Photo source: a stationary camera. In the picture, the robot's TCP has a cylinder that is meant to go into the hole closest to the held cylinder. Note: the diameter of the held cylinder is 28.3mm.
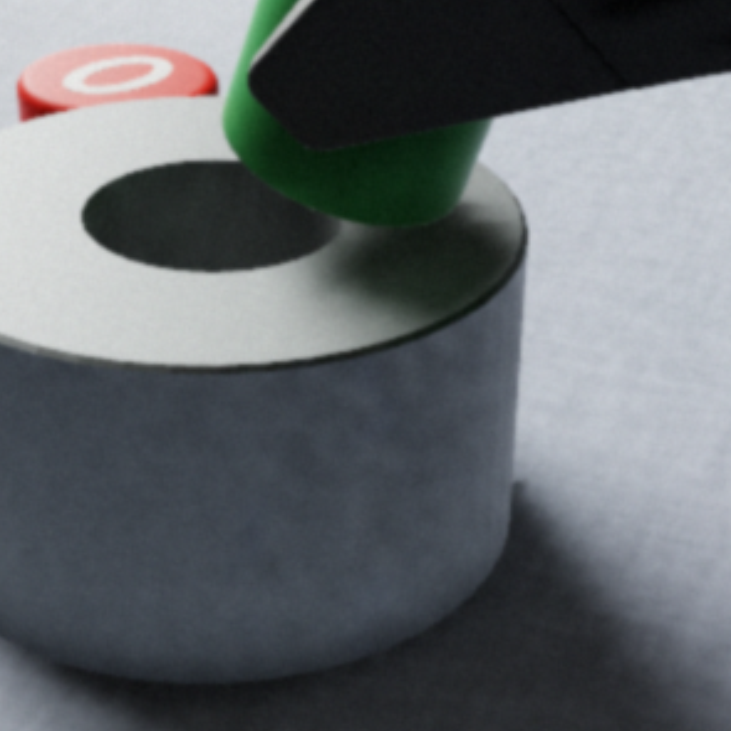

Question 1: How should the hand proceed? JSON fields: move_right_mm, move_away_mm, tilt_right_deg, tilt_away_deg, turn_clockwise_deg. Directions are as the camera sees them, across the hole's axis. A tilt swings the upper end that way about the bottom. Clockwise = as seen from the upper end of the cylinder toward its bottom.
{"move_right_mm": -14.2, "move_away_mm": -0.7, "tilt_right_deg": -17, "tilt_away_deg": 6, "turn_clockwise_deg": 0}
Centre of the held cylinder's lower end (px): (341, 159)
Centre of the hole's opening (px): (214, 212)
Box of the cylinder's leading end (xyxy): [218, 89, 459, 232]
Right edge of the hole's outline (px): (346, 213)
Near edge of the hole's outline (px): (211, 272)
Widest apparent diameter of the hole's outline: 265 px
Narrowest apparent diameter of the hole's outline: 113 px
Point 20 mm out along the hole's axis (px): (210, 44)
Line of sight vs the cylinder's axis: 62 degrees
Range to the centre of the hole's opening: 22.7 cm
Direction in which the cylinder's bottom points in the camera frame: [-0.36, 0.76, 0.53]
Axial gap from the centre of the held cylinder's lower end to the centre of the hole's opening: 6.5 mm
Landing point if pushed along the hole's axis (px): (340, 211)
